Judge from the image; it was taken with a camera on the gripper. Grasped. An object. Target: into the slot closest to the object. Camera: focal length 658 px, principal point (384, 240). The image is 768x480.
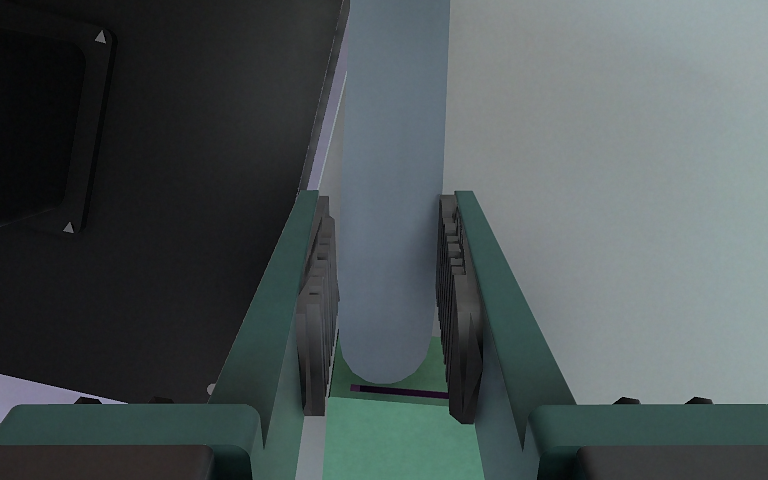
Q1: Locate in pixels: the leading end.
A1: (383, 381)
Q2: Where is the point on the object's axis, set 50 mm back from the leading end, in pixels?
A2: (390, 215)
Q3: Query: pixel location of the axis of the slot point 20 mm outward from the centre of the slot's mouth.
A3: (414, 327)
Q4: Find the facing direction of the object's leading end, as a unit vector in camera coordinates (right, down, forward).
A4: [-0.03, 0.85, 0.53]
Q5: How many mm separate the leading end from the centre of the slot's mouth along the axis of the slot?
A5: 3.0 mm
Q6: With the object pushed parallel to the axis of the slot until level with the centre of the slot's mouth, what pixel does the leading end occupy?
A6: (382, 390)
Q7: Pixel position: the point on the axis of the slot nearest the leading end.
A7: (406, 382)
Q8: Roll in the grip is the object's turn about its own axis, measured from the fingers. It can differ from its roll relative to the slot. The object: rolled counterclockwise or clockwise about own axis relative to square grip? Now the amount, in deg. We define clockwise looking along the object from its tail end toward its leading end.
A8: Counterclockwise, 1.6°
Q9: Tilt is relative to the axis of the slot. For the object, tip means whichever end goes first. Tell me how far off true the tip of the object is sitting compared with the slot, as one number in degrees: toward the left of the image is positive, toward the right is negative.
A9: -2.7°
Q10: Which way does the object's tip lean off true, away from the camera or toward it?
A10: Away
